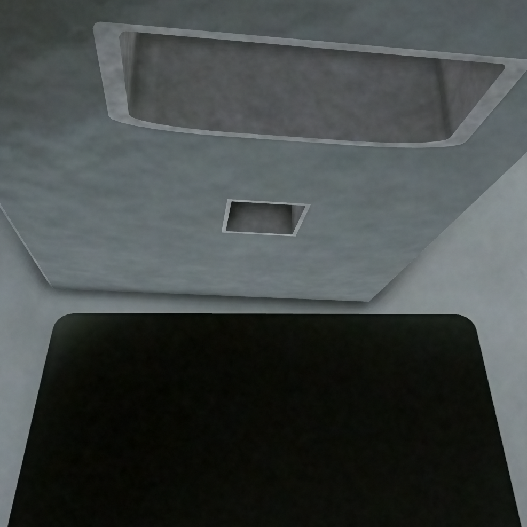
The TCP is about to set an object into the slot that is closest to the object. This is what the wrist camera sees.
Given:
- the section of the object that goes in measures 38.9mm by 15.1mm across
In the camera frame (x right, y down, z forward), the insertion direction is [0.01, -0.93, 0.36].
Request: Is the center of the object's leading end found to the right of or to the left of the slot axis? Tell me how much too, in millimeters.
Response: 4.8 mm left

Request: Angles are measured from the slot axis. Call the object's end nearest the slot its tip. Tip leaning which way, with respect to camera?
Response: Away from the camera.

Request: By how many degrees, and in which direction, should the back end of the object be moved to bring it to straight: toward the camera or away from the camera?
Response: 13°, away from the camera

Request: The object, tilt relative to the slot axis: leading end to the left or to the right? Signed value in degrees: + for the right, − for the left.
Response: 0

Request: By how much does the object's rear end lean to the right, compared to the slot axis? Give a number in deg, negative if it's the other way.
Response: 0

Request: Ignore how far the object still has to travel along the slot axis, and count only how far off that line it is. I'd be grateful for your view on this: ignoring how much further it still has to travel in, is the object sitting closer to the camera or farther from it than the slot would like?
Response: farther

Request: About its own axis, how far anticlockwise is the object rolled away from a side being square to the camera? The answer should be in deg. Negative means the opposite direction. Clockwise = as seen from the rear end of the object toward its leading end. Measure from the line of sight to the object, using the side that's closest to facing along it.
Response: 1

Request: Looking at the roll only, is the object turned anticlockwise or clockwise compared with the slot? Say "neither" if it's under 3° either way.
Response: anticlockwise

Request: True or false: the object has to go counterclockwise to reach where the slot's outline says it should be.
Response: False.

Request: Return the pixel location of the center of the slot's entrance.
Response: (303, 97)

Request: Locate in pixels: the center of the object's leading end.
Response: (263, 345)

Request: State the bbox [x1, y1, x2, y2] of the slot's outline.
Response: [117, 30, 508, 147]

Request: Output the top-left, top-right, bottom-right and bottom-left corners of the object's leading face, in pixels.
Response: (54, 310), (474, 309), (437, 375), (93, 374)

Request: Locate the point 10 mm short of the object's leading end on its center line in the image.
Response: (262, 443)

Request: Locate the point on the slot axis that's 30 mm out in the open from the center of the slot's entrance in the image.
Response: (311, 356)

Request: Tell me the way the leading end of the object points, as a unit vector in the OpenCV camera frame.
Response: [0.01, -0.83, 0.56]

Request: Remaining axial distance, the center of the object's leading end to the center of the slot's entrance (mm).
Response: 28.4 mm

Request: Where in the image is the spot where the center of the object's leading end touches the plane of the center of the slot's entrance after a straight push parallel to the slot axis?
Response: (263, 110)
